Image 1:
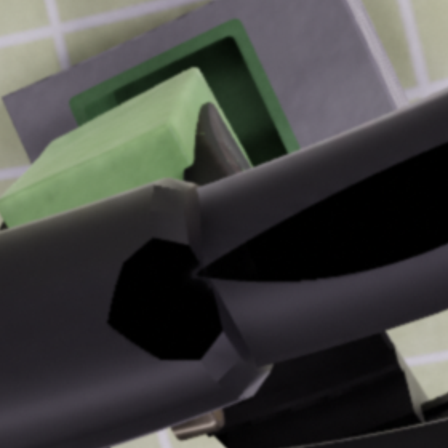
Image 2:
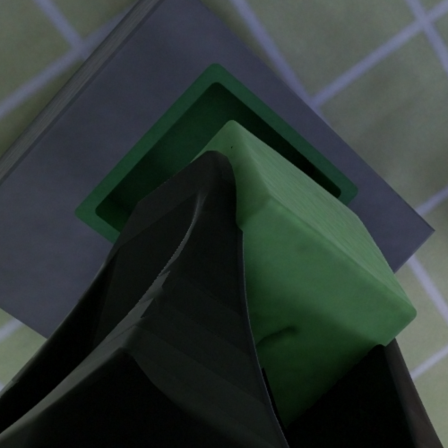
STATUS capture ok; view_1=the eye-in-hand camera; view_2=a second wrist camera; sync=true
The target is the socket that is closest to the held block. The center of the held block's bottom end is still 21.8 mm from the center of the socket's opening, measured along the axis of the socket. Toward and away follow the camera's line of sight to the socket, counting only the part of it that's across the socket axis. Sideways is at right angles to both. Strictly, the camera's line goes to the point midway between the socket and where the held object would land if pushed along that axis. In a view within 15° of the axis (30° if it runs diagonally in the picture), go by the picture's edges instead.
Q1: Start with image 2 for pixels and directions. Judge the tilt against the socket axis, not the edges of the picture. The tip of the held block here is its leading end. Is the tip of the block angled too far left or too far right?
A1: Too far right
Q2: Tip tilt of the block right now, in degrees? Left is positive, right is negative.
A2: -4°
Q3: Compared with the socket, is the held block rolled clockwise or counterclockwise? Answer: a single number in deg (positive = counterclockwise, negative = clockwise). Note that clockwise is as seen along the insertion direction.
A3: 2
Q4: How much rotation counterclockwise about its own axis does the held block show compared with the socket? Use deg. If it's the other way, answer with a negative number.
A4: 2
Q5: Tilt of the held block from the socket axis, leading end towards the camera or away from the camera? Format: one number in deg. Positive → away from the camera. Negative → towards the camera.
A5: -5
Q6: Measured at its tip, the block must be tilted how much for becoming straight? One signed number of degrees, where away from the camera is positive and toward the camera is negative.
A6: +5°
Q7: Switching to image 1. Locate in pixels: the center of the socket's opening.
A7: (189, 148)
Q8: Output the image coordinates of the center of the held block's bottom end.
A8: (160, 176)
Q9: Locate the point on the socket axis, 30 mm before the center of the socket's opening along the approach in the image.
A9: (151, 187)
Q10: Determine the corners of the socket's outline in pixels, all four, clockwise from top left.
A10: (78, 102), (232, 34), (306, 193), (148, 252)
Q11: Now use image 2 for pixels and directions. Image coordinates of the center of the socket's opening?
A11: (223, 201)
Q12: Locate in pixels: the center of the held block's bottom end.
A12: (240, 233)
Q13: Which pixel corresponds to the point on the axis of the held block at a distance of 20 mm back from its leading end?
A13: (261, 284)
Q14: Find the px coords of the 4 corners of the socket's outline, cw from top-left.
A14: (217, 73), (343, 192), (228, 315), (92, 211)
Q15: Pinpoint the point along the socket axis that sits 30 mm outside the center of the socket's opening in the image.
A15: (251, 249)
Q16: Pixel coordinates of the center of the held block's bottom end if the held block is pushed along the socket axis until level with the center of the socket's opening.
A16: (221, 200)
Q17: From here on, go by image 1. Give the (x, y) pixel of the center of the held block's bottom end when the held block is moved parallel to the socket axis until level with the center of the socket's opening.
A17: (187, 149)
